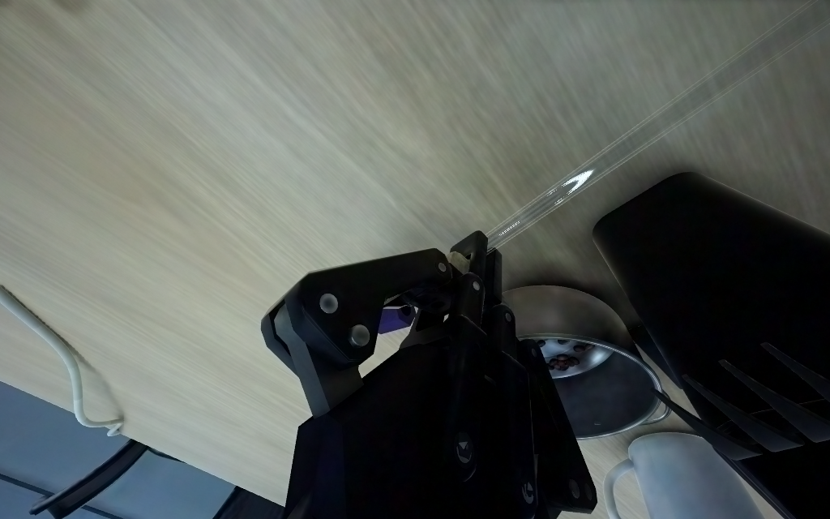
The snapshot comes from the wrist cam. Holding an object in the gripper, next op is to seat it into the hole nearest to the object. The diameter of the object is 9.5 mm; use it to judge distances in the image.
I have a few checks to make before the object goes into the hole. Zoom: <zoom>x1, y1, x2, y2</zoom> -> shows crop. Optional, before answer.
<zoom>360, 250, 460, 350</zoom>
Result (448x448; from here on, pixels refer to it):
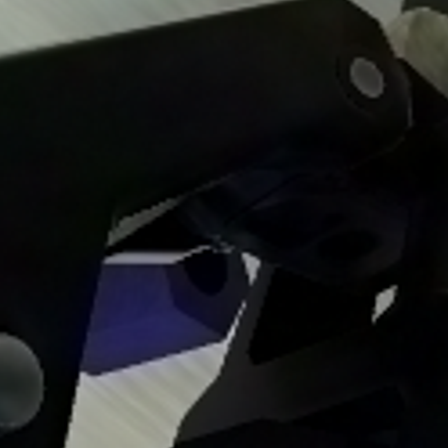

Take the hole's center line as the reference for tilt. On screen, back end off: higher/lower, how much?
Higher, 13.6°

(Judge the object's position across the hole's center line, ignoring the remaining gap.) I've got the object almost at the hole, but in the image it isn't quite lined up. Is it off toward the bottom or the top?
top

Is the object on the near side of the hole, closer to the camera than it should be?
Yes

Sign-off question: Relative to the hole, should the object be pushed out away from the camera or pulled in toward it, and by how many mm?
Out away from the camera, 2 mm
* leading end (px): (210, 224)
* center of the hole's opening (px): (203, 255)
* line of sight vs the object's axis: 55.5°
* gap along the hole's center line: 4 mm
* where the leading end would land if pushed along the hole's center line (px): (186, 231)
